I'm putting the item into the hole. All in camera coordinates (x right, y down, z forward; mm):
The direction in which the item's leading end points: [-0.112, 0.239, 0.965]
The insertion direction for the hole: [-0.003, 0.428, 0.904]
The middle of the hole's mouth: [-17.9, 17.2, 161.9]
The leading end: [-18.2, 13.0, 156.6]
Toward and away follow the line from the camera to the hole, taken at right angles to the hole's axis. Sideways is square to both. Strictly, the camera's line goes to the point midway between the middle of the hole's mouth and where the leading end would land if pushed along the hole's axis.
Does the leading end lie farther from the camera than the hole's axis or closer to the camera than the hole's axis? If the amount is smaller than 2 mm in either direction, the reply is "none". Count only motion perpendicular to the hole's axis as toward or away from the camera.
none

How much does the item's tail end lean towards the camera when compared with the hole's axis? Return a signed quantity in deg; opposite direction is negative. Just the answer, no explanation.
12.8

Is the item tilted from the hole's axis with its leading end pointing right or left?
Left
